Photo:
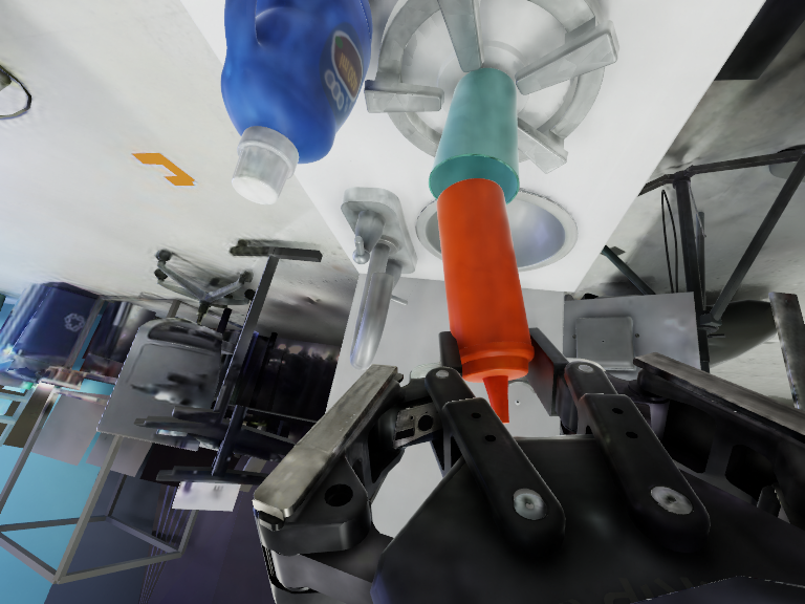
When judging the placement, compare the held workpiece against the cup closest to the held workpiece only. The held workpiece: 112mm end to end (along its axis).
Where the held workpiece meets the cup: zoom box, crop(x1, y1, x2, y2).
crop(180, 40, 620, 480)
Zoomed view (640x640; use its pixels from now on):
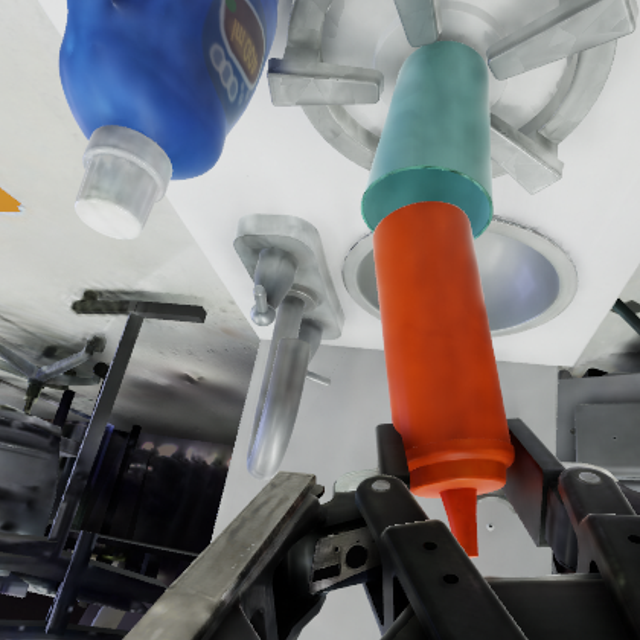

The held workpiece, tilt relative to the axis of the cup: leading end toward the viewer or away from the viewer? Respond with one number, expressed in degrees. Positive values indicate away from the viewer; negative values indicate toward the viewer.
3

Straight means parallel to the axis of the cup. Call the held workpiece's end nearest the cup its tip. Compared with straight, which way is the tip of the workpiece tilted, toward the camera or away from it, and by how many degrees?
Away from the camera, 3°

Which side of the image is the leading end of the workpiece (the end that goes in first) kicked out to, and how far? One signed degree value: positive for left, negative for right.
13°

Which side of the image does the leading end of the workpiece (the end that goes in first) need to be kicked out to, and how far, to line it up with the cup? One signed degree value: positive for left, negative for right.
-13°

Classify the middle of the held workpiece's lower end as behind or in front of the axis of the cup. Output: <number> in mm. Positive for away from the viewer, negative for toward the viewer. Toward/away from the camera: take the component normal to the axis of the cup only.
-2.9
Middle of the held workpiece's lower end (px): x=420, y=233
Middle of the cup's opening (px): x=425, y=213
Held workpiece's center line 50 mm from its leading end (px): x=438, y=357
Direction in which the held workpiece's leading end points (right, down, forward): [-0.04, -0.92, 0.40]
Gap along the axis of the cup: 11.0 mm
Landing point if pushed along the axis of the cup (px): x=424, y=208
